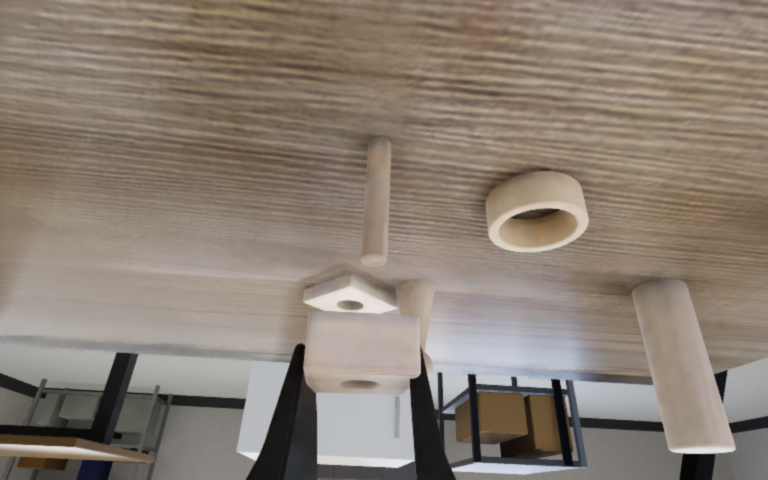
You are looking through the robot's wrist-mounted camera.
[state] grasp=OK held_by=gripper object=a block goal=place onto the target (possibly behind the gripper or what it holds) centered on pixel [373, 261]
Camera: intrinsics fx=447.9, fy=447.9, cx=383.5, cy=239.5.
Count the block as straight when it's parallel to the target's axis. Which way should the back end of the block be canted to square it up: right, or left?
It should be canted left.
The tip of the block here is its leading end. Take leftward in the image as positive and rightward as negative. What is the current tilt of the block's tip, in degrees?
1.9°
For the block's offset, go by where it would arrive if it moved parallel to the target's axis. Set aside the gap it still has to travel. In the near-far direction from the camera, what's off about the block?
It's too near the camera.
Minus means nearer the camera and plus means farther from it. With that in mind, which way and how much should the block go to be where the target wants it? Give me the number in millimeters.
+2.9 mm
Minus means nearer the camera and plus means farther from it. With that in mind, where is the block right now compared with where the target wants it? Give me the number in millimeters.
-2.9 mm
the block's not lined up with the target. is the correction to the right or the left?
to the right
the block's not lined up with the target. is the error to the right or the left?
to the left
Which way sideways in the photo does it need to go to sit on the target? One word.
right
